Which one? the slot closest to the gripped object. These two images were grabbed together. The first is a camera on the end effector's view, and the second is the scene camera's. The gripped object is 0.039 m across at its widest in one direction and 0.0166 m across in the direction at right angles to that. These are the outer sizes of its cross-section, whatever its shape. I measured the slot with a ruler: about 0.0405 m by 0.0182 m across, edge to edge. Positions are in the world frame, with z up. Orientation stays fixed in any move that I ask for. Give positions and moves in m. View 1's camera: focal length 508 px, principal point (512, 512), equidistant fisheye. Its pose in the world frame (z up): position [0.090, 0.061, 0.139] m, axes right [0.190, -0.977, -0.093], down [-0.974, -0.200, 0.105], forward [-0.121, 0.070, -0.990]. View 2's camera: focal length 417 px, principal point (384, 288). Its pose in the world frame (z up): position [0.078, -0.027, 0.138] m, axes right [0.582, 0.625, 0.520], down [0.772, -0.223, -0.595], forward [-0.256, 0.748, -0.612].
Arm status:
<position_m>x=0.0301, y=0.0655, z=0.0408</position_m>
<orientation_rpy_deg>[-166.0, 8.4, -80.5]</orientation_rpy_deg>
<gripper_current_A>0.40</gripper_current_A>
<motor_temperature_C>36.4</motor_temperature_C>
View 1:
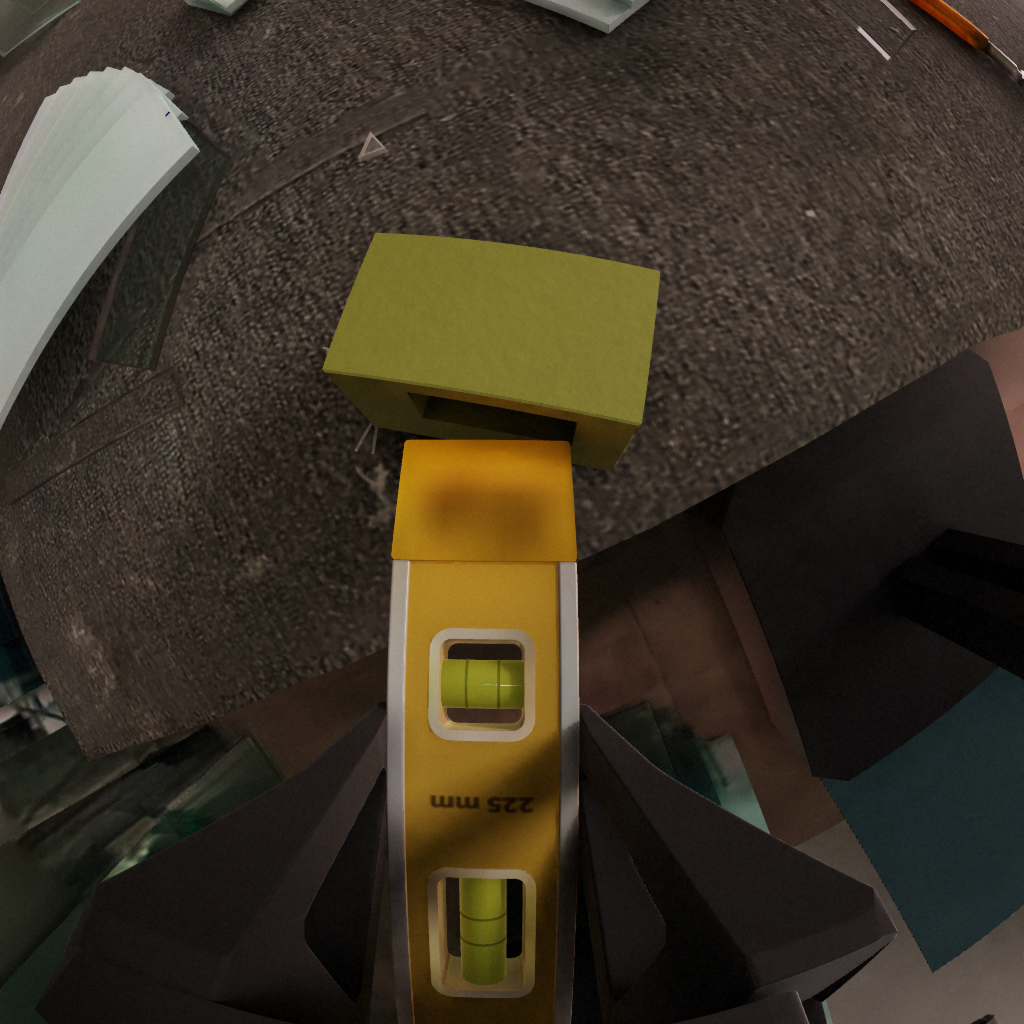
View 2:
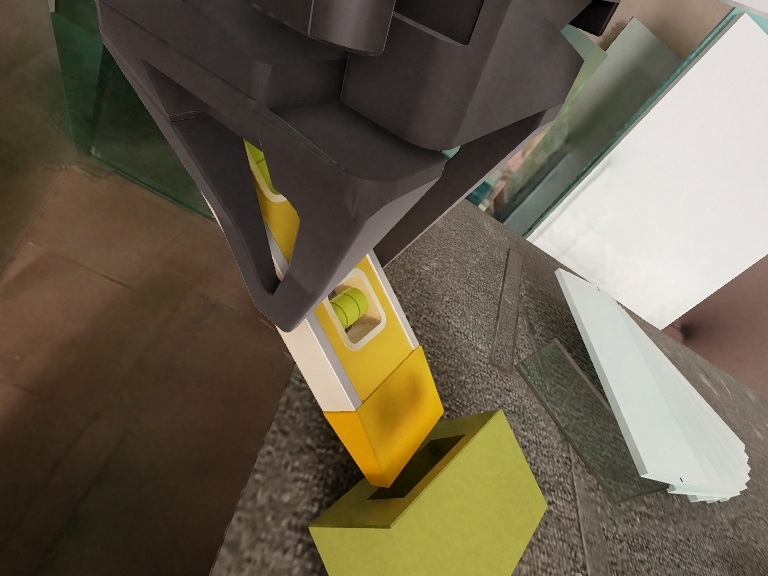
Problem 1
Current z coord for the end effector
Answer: 0.0408 m
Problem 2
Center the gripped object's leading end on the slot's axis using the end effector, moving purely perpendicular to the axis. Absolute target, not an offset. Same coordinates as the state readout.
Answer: x=0.0301, y=0.0657, z=0.0407
